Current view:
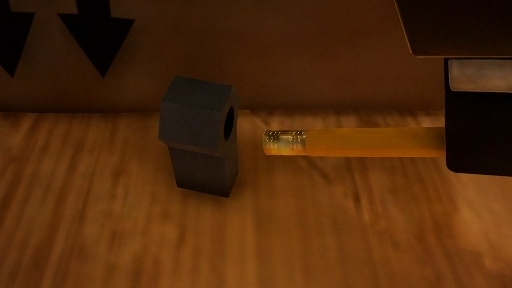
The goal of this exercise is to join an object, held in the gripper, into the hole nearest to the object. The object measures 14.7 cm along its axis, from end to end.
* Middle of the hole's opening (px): (229, 123)
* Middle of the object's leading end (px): (267, 142)
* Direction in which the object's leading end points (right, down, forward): [-0.89, 0.00, 0.45]
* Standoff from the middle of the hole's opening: 11.9 mm
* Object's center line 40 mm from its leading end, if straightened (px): (404, 168)
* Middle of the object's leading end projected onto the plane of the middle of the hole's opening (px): (229, 134)
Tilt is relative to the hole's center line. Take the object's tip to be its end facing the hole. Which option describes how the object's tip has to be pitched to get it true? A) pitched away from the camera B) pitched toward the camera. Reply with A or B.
B
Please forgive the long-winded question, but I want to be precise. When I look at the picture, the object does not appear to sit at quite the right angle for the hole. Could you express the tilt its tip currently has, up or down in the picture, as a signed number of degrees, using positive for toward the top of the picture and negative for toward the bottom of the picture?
-10°
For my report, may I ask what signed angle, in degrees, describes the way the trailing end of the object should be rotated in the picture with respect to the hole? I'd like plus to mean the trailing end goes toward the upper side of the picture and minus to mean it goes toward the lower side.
-10°
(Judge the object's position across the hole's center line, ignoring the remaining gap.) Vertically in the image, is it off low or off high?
Low
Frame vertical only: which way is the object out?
Toward the bottom
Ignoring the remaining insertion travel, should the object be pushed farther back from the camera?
No.
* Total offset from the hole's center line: 4.3 mm
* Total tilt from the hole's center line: 19°
